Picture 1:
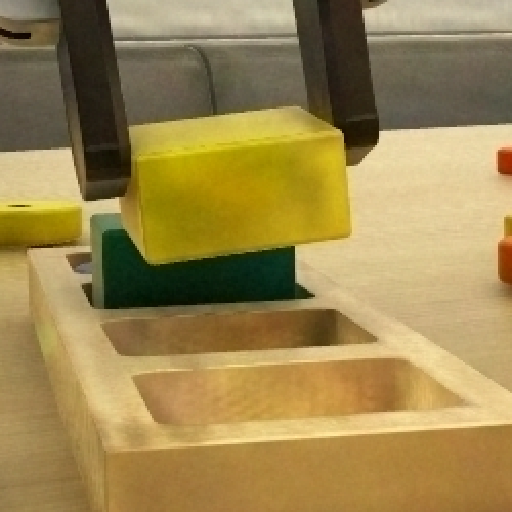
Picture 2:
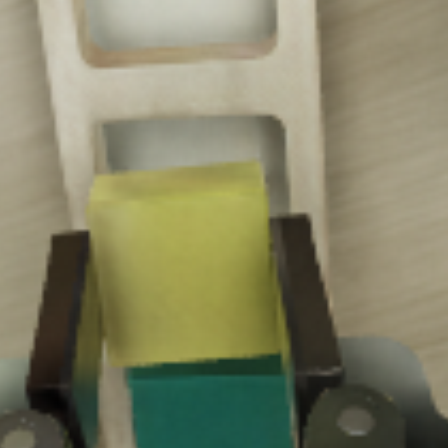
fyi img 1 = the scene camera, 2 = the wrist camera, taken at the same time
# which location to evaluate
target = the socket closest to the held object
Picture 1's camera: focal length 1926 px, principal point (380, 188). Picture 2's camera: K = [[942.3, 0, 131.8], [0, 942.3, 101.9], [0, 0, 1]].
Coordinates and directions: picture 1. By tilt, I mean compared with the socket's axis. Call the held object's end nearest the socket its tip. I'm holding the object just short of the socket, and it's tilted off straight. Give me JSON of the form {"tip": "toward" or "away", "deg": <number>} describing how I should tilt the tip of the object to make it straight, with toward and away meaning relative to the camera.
{"tip": "toward", "deg": 6}
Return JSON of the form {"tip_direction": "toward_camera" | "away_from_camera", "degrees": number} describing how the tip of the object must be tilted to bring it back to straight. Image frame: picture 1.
{"tip_direction": "toward_camera", "degrees": 6}
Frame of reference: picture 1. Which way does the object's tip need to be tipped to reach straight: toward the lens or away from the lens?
Toward the lens, by 6°.
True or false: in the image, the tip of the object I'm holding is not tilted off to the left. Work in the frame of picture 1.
True
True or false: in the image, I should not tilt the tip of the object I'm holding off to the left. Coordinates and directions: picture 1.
False
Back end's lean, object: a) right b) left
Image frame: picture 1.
b
